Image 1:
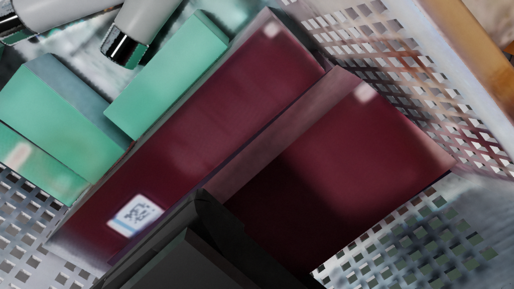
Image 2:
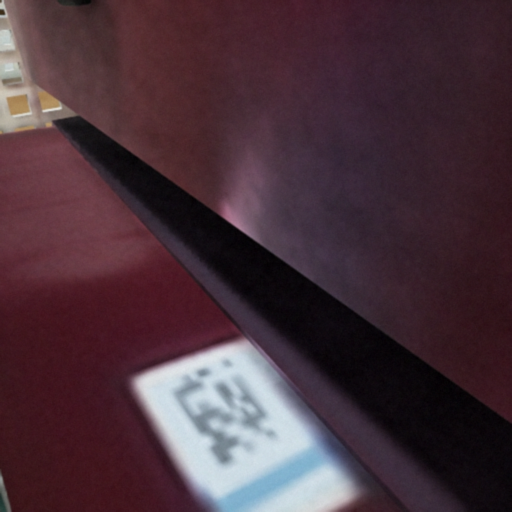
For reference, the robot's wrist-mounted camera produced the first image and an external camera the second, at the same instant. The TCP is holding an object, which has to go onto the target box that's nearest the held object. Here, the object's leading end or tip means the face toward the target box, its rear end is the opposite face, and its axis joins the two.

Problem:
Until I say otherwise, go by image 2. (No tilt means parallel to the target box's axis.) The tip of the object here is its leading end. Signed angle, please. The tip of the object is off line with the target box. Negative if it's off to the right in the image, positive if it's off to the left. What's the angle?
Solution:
-7.1°
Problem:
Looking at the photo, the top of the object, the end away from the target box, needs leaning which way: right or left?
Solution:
right
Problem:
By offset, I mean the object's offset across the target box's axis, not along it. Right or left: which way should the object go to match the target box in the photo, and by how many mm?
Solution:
Right, 5.3 mm
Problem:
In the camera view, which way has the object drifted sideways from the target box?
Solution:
To the left
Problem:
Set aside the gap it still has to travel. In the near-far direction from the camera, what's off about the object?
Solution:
It's too far from the camera.
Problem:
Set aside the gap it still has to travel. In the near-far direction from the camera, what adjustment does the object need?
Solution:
Move it nearer the camera.
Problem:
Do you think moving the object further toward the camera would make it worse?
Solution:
No
